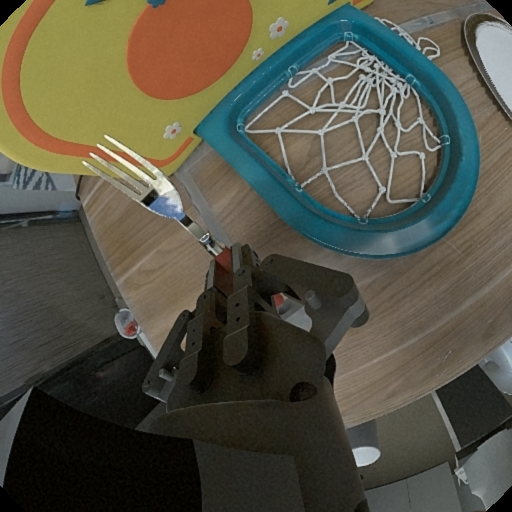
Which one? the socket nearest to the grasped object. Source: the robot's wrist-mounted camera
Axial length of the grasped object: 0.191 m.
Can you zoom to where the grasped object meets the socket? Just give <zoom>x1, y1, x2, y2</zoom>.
<zoom>220, 270, 320, 370</zoom>
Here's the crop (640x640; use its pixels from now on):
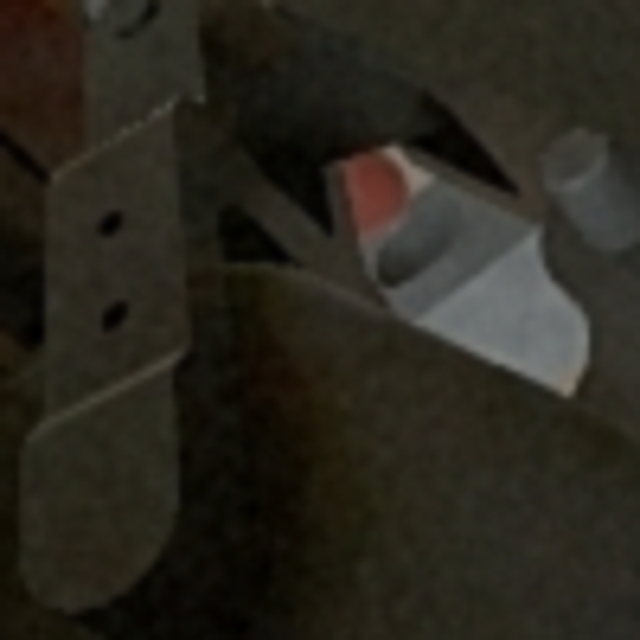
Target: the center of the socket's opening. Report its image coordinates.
(418,243)
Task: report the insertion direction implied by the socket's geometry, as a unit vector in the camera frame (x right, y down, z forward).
[0.67, 0.57, 0.48]
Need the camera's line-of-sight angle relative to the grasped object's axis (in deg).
40
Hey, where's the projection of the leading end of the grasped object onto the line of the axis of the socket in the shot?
(343,188)
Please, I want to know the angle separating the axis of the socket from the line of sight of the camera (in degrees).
48
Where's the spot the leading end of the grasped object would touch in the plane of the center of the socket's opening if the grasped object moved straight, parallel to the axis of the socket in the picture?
(449,274)
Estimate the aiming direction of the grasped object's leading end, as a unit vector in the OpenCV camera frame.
[0.55, 0.56, 0.62]
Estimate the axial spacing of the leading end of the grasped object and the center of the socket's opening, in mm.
19.2
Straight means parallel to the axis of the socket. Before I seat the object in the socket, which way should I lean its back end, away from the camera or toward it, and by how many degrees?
Away from the camera, by 10 degrees.
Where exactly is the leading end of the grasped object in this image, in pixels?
(373,219)
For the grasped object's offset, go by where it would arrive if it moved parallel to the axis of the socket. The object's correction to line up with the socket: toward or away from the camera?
Away
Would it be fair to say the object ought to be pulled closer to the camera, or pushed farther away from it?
pushed
